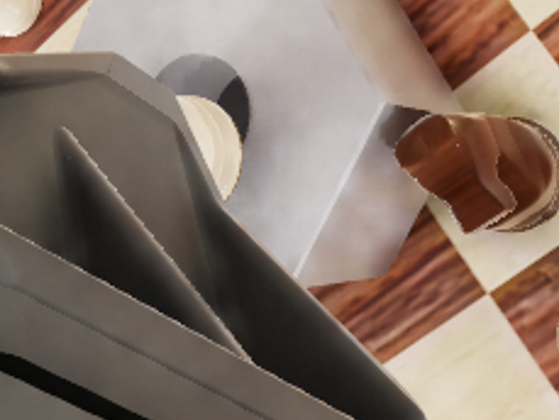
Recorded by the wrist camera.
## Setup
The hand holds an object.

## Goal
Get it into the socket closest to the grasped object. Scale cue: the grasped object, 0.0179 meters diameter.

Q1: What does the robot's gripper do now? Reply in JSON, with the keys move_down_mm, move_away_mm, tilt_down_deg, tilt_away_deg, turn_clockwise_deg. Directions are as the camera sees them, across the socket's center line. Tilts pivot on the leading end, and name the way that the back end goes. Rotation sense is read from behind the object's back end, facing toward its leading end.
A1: {"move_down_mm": -6.5, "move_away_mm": 3.3, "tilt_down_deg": 3, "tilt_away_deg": -4, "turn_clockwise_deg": 0}
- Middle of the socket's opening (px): (195, 115)
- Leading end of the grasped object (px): (190, 159)
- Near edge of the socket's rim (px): (250, 119)
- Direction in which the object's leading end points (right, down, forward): [0.57, 0.06, 0.82]
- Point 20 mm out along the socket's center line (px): (121, 106)
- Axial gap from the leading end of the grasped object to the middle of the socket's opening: 5.9 mm
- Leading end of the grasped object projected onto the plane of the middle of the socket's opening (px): (210, 160)
